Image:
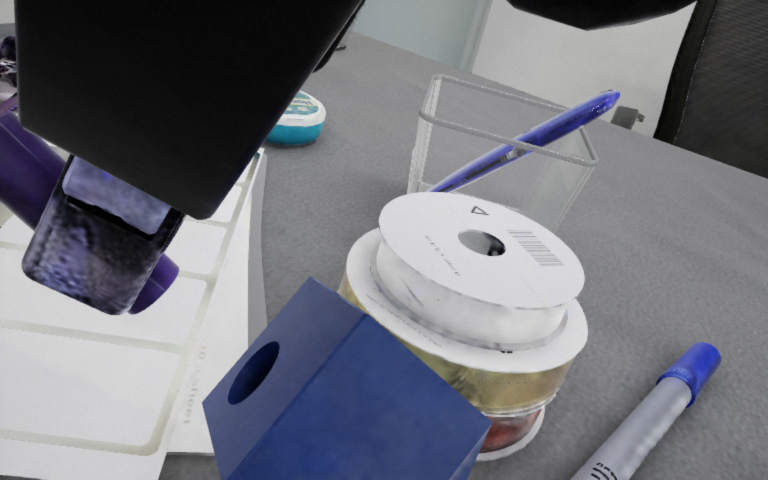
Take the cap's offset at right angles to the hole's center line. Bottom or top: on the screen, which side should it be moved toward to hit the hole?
bottom

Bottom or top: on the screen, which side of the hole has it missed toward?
top

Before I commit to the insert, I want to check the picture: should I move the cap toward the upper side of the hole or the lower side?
Move it toward the lower side in the picture.

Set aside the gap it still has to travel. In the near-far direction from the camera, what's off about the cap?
It's too far from the camera.

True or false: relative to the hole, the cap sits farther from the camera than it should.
True

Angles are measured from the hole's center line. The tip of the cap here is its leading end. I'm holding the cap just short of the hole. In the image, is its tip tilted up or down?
Down

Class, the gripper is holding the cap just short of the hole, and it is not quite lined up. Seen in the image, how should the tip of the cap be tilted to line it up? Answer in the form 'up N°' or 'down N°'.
up 4.4°

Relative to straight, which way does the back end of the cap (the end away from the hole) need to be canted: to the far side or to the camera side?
Far side

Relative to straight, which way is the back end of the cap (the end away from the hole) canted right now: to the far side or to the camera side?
Camera side

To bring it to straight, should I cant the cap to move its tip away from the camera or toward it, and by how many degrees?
Tip toward the camera, 7.3°
